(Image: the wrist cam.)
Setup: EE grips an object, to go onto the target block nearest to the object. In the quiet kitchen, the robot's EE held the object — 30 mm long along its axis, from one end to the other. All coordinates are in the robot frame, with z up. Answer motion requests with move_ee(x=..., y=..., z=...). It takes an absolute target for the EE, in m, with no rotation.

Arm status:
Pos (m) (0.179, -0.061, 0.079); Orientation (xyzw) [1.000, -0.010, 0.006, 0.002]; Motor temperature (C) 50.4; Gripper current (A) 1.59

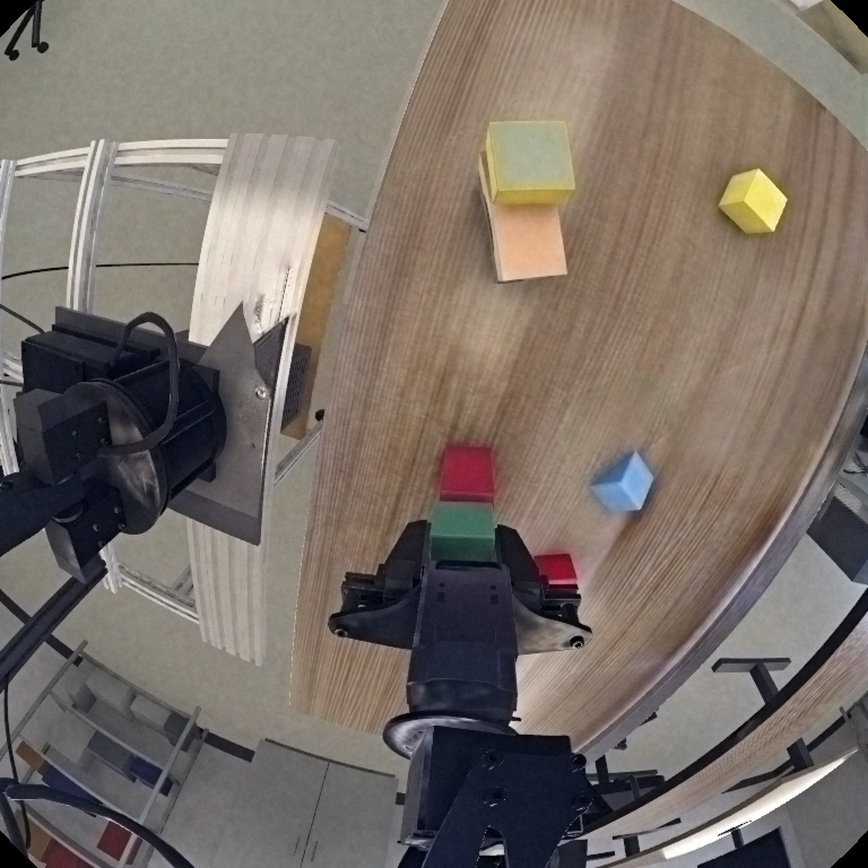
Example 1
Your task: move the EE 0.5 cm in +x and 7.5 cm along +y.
move_ee(x=0.184, y=0.014, z=0.079)
